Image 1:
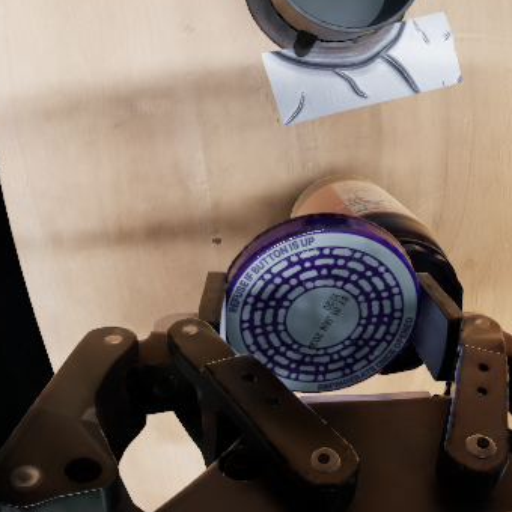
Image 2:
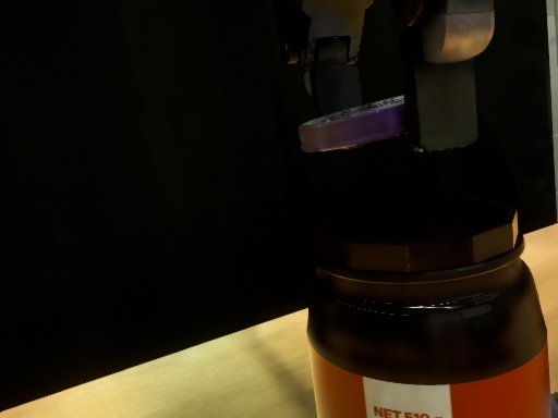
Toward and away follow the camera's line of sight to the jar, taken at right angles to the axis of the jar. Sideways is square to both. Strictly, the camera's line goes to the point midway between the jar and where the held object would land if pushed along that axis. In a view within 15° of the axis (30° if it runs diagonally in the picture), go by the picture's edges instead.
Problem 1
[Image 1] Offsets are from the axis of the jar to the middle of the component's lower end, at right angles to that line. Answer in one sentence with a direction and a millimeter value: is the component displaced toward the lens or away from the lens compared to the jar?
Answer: It is displaced 36.5 mm toward the lens.

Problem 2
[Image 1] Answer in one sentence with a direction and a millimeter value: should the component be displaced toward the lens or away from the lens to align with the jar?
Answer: It should be displaced 36.5 mm away from the lens.

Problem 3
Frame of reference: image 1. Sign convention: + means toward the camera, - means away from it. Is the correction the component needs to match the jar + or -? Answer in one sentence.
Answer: The correction is -.

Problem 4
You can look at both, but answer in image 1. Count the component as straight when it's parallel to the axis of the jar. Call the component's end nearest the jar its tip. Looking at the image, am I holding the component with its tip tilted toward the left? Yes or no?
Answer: No

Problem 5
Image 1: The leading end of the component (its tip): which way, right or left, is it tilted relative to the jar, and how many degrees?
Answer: Right, 3°

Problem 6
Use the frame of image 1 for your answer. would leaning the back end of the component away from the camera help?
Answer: no

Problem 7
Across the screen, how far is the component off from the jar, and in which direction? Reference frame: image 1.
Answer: 24.8 mm to the left
